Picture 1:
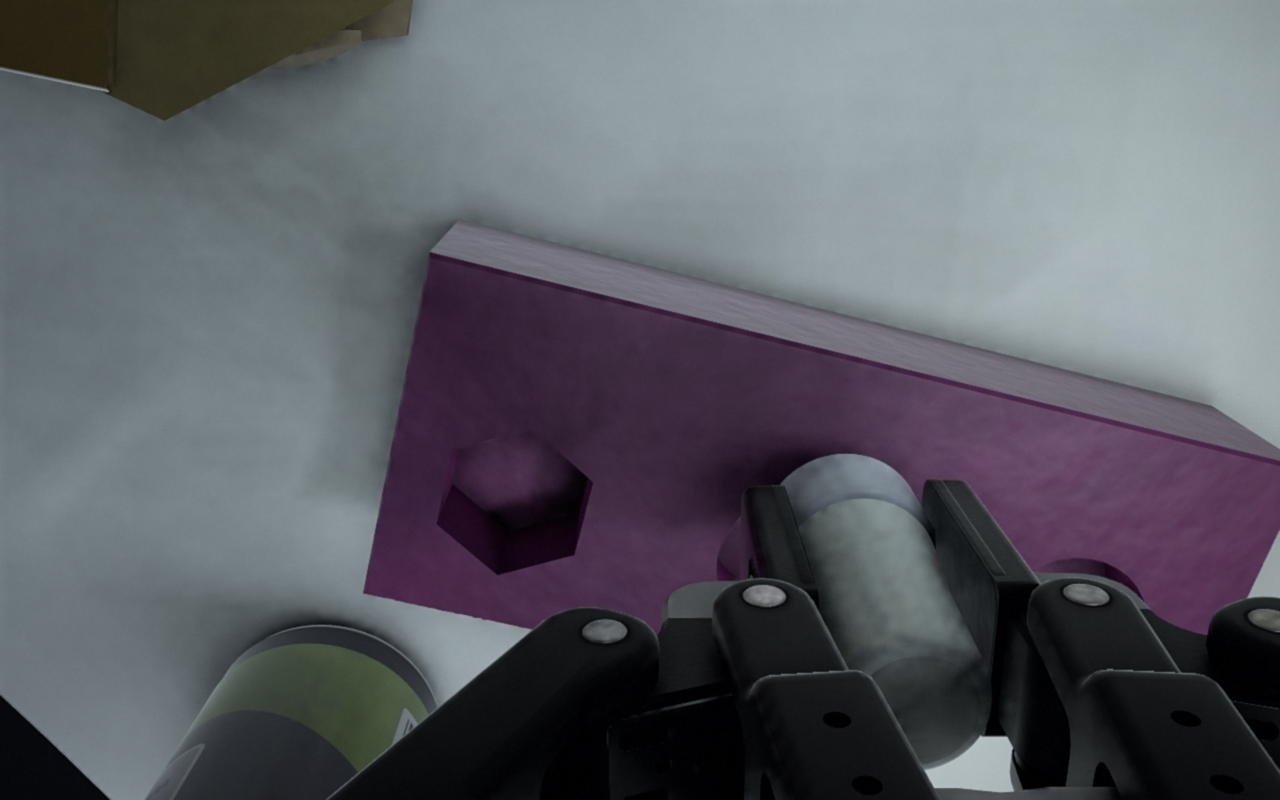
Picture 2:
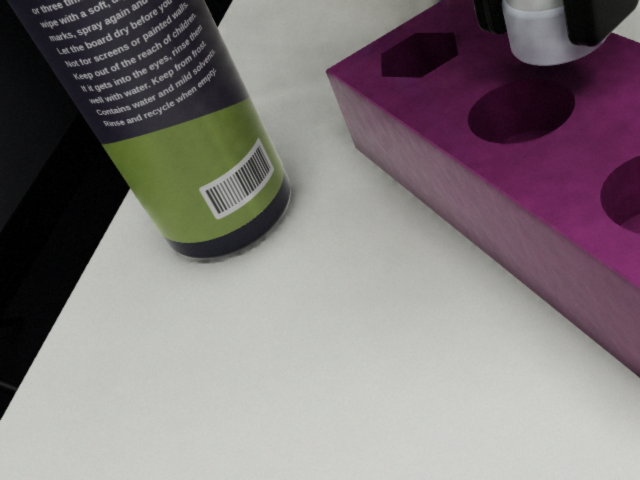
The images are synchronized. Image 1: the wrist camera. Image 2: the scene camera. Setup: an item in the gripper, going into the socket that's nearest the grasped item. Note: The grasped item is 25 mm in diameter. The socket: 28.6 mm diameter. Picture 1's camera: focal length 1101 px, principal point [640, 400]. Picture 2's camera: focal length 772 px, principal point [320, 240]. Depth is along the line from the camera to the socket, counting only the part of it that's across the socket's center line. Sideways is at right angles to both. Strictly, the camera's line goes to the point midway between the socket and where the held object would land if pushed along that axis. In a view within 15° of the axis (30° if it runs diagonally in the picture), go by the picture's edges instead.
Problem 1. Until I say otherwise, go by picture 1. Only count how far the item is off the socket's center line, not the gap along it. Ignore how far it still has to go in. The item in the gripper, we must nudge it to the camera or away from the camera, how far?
Away from the camera, 12.3 mm.

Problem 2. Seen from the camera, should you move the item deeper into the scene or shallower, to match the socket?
Deeper

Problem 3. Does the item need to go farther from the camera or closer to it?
Farther from the camera, by 12.3 mm.

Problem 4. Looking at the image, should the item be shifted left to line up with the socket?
Yes

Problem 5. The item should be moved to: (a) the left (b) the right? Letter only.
a

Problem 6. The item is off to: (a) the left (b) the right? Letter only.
b
